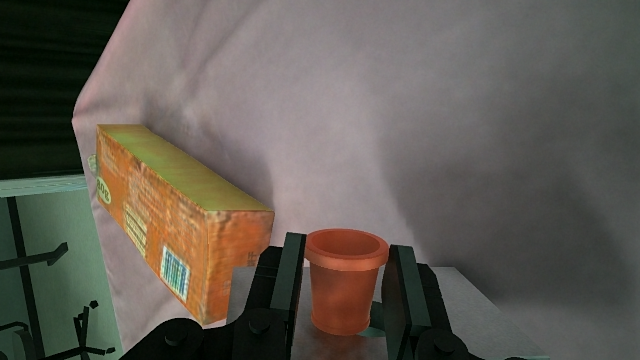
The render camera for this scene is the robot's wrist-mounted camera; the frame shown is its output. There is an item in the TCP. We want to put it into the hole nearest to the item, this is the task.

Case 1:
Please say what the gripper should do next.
Shift the item 10.0 mm to the right and 7.6 mm further from the camera. Then push it straight in.
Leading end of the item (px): (340, 319)
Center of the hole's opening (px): (368, 317)
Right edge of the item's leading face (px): (369, 323)
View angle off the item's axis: 60°
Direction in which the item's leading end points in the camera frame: [-0.05, 0.97, 0.22]
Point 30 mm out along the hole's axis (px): (375, 241)
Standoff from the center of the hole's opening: 1.9 mm
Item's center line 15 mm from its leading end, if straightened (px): (343, 280)
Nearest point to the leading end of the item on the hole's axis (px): (368, 312)
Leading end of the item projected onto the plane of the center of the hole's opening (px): (339, 324)
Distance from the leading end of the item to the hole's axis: 12.6 mm
